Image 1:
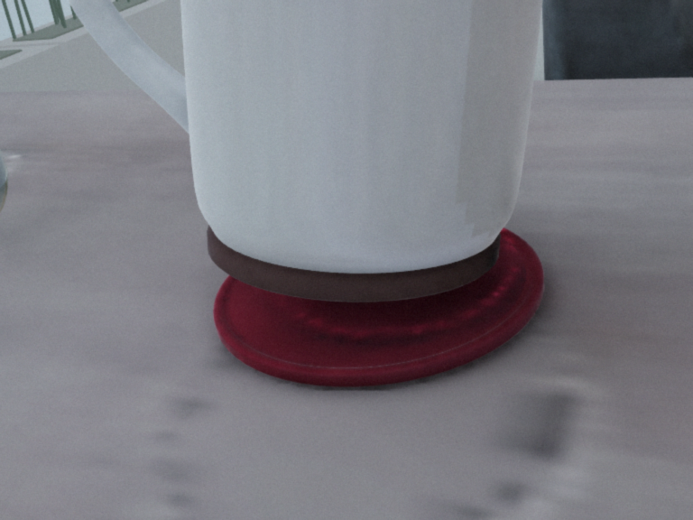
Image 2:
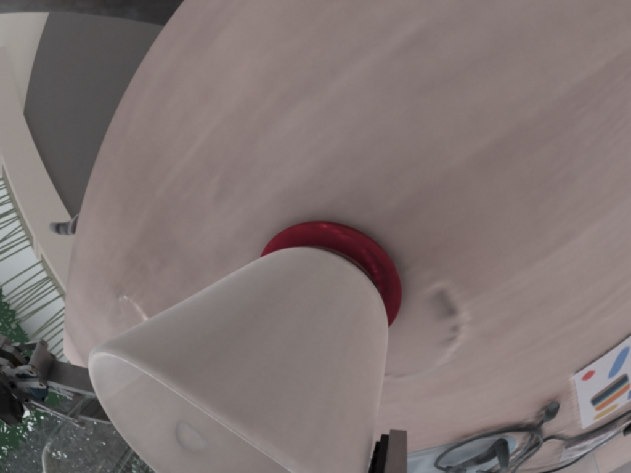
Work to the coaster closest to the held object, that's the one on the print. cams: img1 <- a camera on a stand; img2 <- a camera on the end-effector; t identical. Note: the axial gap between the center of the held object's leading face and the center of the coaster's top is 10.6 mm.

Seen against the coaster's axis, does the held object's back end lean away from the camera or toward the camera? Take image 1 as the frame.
Away
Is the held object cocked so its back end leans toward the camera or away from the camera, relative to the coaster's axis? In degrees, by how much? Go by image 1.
6° away
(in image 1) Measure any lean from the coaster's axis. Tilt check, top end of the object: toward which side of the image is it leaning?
Right
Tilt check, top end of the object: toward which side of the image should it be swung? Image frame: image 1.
Left
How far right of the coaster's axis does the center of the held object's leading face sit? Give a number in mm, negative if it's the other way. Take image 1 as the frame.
-4.6
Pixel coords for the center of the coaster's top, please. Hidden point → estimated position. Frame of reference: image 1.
(375, 278)
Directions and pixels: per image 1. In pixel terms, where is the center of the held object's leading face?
(353, 245)
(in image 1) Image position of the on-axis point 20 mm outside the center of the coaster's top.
(365, 210)
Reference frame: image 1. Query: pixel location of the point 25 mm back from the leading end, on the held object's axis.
(354, 152)
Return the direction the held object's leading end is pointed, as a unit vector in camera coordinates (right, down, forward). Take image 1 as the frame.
[-0.01, 0.93, 0.36]
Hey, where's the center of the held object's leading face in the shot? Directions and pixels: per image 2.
(317, 310)
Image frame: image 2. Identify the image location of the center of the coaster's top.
(325, 293)
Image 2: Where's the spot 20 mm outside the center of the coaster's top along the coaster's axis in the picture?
(315, 315)
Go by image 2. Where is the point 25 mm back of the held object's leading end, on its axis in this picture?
(301, 333)
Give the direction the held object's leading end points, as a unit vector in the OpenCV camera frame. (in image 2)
[0.31, -0.23, 0.92]
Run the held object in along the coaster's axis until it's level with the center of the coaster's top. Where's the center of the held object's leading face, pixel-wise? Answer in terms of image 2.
(322, 299)
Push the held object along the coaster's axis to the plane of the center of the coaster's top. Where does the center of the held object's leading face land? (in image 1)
(358, 280)
